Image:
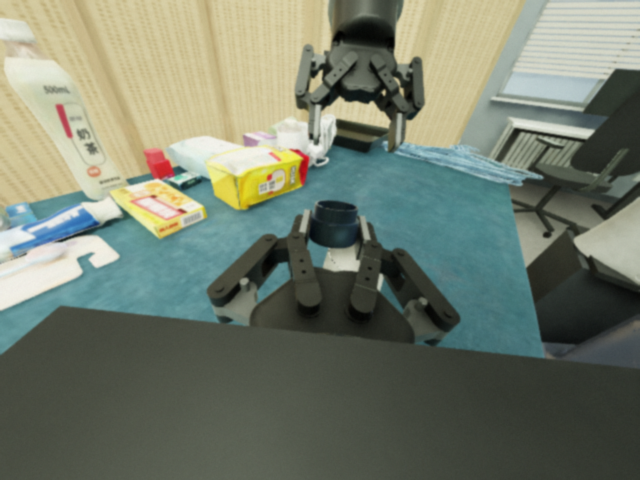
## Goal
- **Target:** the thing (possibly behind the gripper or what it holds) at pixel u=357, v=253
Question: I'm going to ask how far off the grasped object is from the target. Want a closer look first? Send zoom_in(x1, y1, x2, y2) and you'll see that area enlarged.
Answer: zoom_in(230, 180, 410, 360)
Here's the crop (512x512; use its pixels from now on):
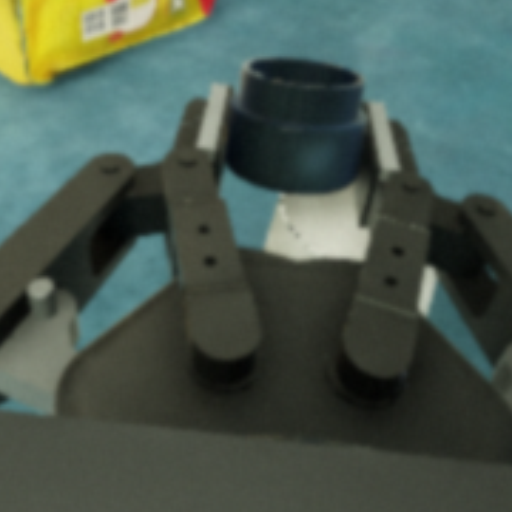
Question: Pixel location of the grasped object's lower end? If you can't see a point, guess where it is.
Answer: [289, 168]
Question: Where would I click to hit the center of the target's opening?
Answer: [363, 207]
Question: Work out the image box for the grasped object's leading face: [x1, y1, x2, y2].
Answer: [224, 145, 355, 197]
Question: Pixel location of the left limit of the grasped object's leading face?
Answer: [225, 157]
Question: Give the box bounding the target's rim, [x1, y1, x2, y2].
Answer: [283, 157, 445, 270]
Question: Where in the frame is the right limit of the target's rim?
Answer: [446, 225]
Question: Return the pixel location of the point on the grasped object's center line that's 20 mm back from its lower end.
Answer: [298, 107]
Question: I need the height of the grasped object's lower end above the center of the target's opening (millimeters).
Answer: 8.8 mm
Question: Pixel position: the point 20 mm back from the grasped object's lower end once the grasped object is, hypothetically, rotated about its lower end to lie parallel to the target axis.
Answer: [298, 115]
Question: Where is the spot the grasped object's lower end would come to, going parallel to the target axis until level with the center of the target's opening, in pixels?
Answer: [286, 189]
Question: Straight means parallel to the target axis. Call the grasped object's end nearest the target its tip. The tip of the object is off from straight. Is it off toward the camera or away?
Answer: toward
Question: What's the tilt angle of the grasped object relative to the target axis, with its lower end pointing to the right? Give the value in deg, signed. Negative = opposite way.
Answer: +2
